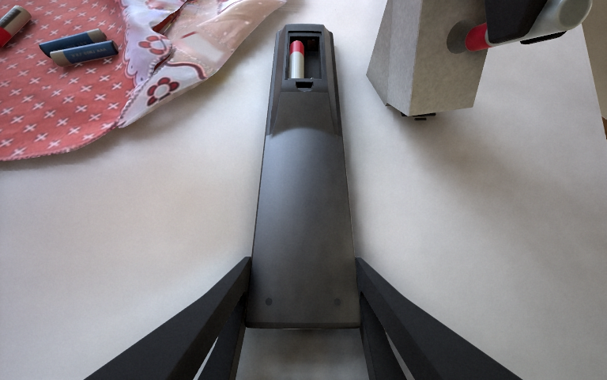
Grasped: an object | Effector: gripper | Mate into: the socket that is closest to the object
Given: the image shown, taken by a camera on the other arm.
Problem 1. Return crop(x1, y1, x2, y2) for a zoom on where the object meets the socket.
crop(410, 0, 510, 100)
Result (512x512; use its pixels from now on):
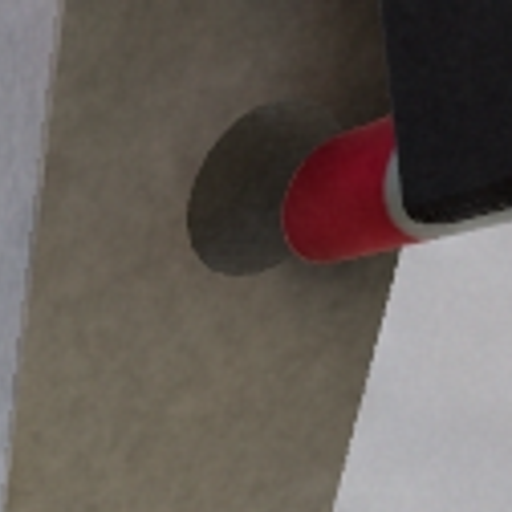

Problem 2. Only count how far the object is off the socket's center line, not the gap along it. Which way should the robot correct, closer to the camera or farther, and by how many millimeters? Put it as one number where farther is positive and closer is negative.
-6.0 mm

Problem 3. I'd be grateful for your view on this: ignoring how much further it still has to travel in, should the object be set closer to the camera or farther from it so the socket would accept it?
closer

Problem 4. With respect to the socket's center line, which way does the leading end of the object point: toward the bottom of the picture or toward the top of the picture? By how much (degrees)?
down, 8.4°

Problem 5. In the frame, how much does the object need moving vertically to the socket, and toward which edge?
1.2 mm, toward the top edge
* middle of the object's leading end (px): (327,202)
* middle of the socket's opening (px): (265,189)
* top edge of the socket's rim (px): (291,96)
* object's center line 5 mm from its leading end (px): (366,190)
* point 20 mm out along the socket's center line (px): (418,180)
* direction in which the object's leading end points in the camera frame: [0.01, -0.41, 0.91]
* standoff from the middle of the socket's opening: 0.4 mm
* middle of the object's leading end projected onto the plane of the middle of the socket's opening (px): (325,202)
